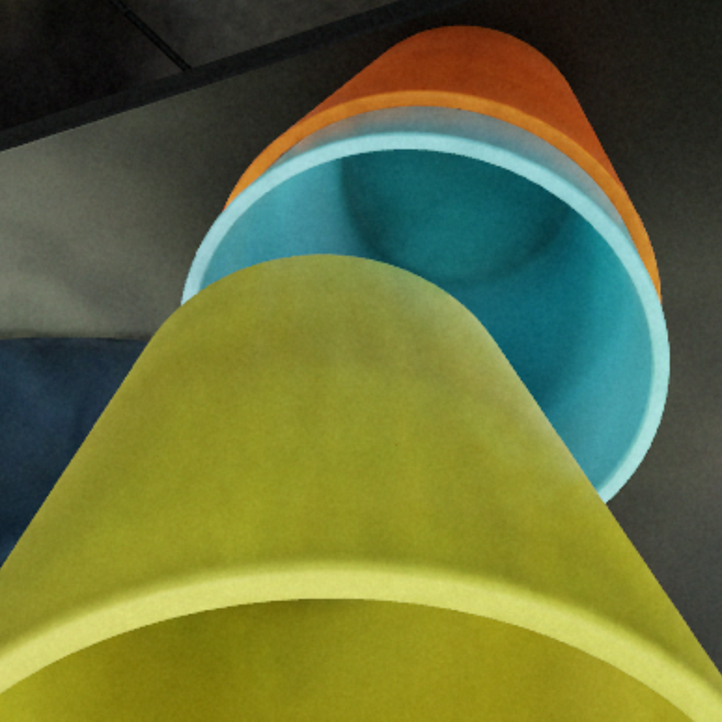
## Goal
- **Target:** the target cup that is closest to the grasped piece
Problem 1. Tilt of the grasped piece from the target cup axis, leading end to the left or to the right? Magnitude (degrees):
10° left
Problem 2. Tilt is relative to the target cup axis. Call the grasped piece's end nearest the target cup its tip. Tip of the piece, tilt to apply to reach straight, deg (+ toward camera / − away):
6°
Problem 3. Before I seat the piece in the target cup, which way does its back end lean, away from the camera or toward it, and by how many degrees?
Toward the camera, by 6 degrees.
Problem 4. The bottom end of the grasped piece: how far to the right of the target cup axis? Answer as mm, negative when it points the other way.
-11
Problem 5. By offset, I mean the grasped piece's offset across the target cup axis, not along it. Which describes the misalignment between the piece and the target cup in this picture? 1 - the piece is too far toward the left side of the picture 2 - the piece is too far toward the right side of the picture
1
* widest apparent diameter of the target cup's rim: 465 px
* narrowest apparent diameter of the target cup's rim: 396 px
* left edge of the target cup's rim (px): [193, 303]
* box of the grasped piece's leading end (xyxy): [125, 250, 518, 595]
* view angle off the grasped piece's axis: 31°
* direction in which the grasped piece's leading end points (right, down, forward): [-0.02, -0.33, 0.94]
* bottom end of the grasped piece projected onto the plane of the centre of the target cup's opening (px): [351, 341]
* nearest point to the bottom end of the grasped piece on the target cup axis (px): [395, 458]
